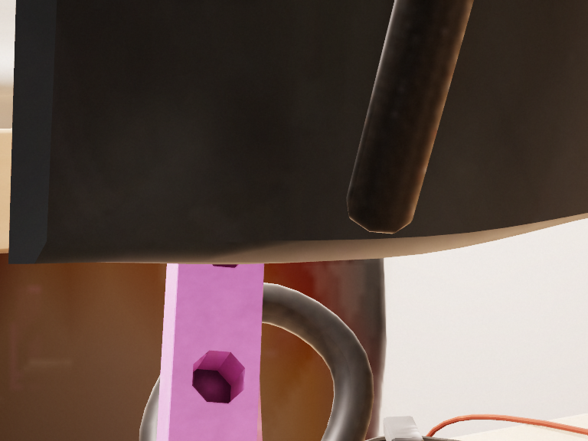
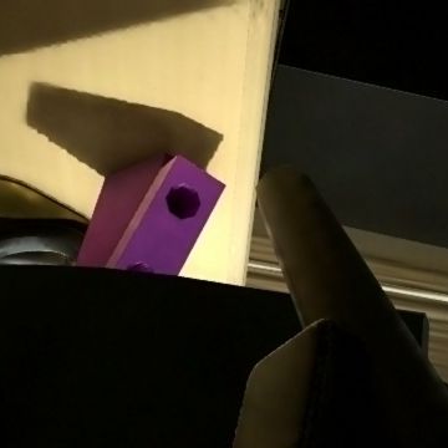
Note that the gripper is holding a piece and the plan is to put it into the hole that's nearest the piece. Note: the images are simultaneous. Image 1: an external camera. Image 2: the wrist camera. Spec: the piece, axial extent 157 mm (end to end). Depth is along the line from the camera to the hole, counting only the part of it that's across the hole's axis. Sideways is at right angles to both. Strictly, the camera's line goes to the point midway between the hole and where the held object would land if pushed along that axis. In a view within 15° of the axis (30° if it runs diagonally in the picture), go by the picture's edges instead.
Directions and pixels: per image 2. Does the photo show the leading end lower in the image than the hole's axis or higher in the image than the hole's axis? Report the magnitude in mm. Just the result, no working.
higher, 6.6 mm
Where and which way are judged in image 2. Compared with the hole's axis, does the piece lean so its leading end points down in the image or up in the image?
up
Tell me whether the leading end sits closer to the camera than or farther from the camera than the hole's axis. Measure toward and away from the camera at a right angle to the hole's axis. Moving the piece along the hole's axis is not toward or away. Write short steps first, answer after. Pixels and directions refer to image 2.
Image 2: leading end at (283, 190), hole at (139, 280)
Image 1: leading end at (377, 215), hole at (218, 376)
Let g be the gap along the axis, d the offset away from image 2's camera, and s the offset downward in image 2
s ≈ -6.6 mm
In image 2 it looks 42.1 mm out along the axis: 0.28 g + 0.96 d + 0.03 s = 42.1
In image 1 it looks 47.8 mm out along the axis: 0.26 g - 0.96 d + 0.03 s = 47.8
Solving: g = 167.2 mm, d = -4.7 mm
Final answer: closer
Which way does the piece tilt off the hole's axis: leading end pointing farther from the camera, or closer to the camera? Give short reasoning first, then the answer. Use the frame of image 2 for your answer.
Leading end at (283, 190)
50 mm back along its center line: (318, 261)
If it were straight, that would be at (391, 135)
The difference has a component of 96.6 px closer to the camera
At about 4.37 px/mm, that's 96.6 / 4.37 = 22.1 mm
Its tail end leans asin(22.1 / 50) = 26° that way, so its leading end points farther from the camera
Final answer: farther
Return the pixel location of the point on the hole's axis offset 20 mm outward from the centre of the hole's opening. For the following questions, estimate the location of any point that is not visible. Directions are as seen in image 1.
(229, 362)
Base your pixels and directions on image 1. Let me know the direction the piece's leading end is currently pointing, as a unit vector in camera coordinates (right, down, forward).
[-0.17, 0.77, 0.61]
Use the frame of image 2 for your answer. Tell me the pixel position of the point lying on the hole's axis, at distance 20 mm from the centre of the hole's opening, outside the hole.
(151, 275)
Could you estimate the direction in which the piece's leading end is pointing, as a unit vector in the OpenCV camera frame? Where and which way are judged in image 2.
[-0.08, -0.34, 0.94]
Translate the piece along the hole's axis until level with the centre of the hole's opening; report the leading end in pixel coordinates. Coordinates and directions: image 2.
(124, 271)
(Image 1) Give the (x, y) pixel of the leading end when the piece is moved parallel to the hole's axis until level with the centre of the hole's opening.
(244, 379)
